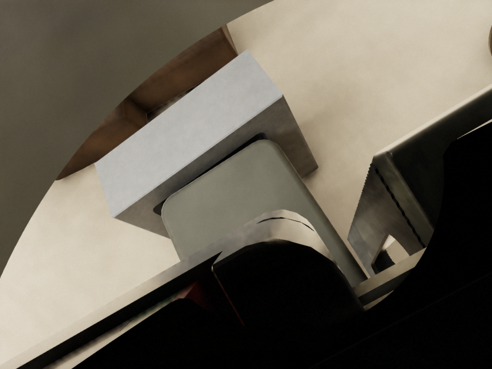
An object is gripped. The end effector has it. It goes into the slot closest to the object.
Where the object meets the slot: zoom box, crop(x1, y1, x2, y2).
crop(110, 50, 340, 280)
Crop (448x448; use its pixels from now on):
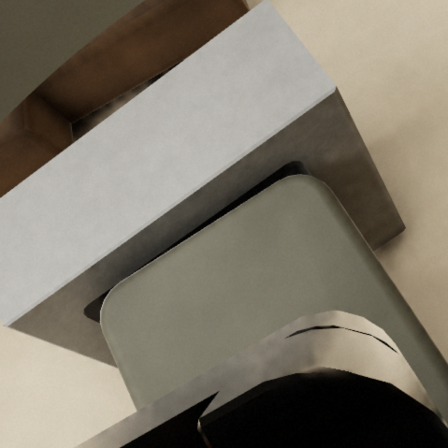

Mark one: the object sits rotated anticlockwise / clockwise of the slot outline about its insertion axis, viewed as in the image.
clockwise

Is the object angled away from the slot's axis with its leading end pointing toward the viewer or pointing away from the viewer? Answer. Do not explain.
toward

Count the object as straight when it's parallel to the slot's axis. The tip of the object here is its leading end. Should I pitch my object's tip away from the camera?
Yes.

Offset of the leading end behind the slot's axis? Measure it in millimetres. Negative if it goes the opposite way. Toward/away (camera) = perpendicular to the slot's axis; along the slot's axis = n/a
-7

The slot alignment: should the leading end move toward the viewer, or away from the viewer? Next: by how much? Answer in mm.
7 mm away
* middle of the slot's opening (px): (202, 250)
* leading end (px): (205, 238)
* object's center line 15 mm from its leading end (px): (237, 297)
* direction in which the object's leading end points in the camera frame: [-0.46, -0.79, 0.41]
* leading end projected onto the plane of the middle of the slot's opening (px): (201, 230)
